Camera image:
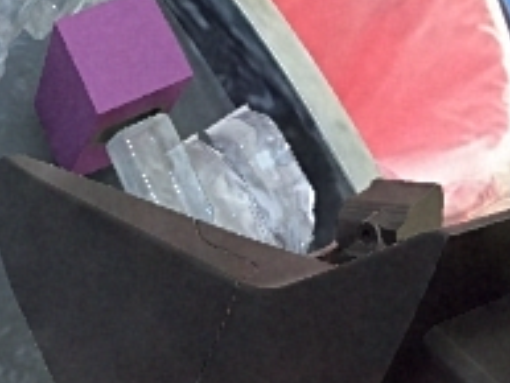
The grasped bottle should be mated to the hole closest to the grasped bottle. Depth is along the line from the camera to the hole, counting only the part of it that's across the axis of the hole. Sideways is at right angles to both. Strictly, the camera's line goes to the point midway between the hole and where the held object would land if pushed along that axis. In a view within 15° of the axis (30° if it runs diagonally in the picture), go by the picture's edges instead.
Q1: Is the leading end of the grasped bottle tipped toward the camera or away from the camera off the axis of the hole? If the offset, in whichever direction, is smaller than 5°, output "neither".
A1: neither
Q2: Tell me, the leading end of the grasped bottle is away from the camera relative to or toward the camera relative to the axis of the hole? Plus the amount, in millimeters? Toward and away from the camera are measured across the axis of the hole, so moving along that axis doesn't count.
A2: Hard to tell from this view: probably between 5 mm toward and 19 mm away. I'd look again from closer, or from another side.
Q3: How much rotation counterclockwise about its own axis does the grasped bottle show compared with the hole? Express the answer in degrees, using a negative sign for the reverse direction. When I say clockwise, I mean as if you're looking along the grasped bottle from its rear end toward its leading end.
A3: -12.7
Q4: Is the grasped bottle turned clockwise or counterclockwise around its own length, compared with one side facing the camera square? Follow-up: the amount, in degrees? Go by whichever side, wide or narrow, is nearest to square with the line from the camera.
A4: clockwise, 34.1°
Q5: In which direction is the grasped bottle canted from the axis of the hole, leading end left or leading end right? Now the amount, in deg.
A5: left, 2.7°
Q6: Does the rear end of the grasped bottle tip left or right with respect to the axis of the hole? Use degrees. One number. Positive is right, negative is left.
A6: +2.7
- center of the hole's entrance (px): (128, 125)
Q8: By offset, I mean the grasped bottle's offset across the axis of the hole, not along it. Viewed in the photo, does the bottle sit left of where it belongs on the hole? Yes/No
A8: No
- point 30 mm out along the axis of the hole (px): (151, 179)
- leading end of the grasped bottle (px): (135, 128)
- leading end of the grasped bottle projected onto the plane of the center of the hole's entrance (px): (132, 123)
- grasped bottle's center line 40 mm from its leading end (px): (168, 199)
